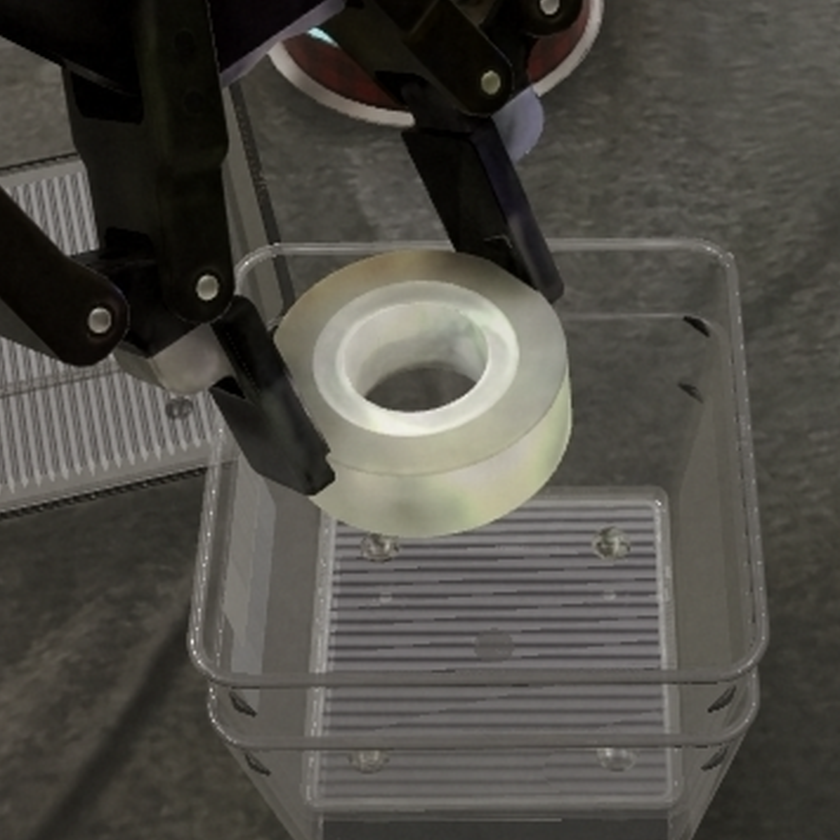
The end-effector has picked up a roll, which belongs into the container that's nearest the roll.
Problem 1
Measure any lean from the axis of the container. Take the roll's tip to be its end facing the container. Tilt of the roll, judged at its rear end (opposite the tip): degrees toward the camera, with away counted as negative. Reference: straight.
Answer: -3°
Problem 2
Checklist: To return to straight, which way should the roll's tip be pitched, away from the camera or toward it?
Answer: The tip should be pitched 3° away from the camera.
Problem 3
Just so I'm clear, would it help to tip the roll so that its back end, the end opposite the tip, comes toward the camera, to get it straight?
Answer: Yes
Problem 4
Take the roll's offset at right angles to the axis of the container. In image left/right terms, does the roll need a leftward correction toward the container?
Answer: No
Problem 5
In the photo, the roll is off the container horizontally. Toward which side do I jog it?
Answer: The right side
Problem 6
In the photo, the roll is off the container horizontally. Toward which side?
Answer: The left side
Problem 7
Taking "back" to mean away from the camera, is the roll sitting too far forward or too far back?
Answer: too far back
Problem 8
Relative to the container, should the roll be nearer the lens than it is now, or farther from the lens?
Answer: Nearer
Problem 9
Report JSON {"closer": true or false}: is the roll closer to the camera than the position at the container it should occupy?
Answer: {"closer": false}
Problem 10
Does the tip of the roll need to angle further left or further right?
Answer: Further left
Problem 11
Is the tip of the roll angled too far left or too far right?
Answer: Too far right
